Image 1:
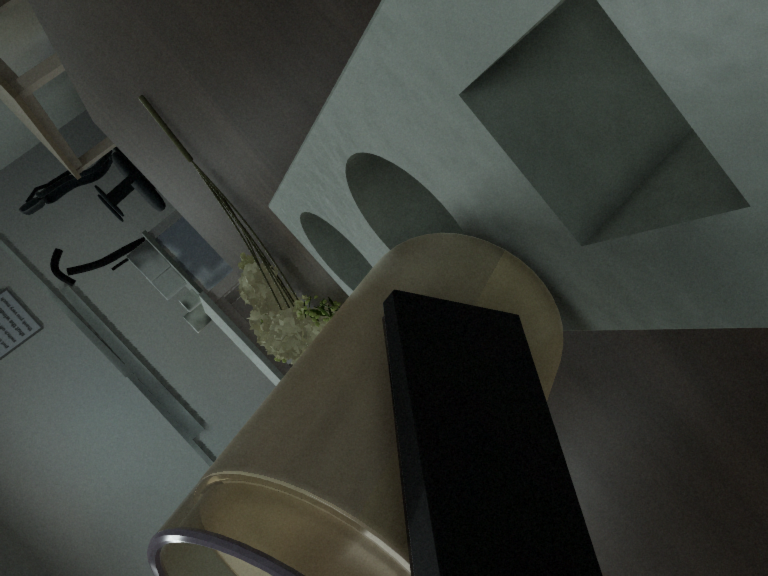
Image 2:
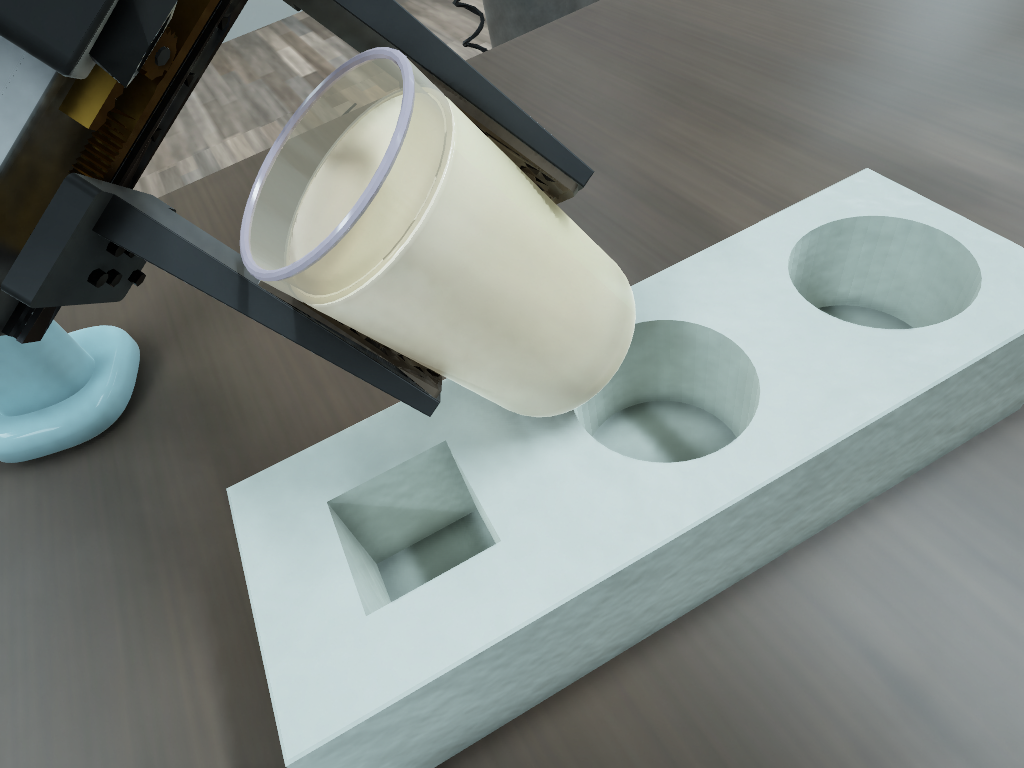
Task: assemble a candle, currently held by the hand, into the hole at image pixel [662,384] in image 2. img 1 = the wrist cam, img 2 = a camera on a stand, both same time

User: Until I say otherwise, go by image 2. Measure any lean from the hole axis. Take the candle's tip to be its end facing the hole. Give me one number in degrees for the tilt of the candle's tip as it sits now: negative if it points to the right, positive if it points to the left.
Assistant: -27°
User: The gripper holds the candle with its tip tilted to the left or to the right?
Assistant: The tip is tilted to the right.
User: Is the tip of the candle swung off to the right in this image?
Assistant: Yes.
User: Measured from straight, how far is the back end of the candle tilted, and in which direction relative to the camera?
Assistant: 13°, toward the camera
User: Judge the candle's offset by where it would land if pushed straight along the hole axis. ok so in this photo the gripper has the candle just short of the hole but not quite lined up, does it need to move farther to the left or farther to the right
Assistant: farther to the right
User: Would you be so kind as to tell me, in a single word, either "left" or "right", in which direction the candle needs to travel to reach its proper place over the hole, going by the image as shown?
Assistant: right
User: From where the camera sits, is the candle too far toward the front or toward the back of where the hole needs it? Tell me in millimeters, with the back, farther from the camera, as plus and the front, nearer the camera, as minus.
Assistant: +12 mm
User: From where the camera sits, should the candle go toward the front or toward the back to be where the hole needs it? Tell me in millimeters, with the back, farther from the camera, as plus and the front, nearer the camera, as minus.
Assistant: -12 mm
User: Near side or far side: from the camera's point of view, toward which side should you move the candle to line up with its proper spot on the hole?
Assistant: Near side
